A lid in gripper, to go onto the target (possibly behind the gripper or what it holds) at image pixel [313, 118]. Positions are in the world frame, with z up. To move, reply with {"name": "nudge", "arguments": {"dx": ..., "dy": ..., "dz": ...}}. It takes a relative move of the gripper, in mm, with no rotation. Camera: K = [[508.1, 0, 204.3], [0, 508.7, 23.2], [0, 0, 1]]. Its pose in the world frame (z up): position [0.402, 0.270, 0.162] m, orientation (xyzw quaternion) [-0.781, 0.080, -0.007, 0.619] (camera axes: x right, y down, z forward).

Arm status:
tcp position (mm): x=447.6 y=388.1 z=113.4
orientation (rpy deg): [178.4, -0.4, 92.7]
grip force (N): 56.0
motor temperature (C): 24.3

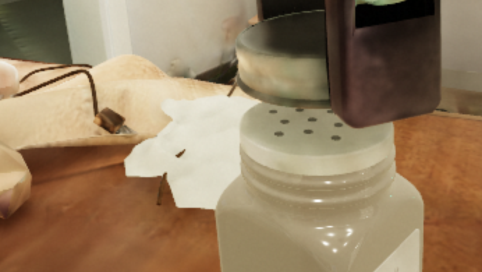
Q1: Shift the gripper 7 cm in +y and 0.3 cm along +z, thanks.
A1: {"name": "nudge", "arguments": {"dx": 0.0, "dy": 70.0, "dz": 3.0}}
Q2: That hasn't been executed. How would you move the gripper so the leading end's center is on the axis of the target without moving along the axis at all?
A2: {"name": "nudge", "arguments": {"dx": -2.9, "dy": 1.0, "dz": 0.0}}
